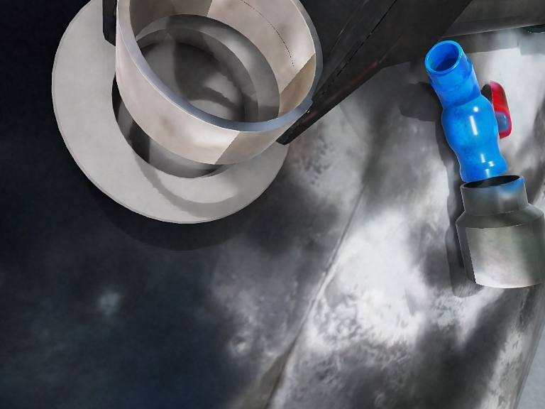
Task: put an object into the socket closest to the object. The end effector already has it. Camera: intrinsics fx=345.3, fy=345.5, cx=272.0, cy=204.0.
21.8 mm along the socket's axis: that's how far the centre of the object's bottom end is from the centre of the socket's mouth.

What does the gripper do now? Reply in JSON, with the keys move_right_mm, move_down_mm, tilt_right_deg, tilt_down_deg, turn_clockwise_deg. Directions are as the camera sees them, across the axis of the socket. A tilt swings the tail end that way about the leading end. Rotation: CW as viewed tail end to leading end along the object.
{"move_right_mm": 1.4, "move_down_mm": 1.2, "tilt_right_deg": 2, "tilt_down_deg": 17, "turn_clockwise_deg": 0}
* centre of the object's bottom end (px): (209, 83)
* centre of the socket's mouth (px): (192, 105)
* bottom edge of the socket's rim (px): (193, 178)
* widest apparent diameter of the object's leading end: 182 px
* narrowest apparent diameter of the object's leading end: 143 px
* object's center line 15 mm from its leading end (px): (227, 46)
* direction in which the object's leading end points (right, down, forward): [-0.42, 0.23, 0.88]
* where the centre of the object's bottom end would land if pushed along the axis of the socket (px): (187, 100)
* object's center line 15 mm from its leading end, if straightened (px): (230, 66)
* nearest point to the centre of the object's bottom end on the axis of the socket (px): (214, 89)
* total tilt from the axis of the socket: 17.3°
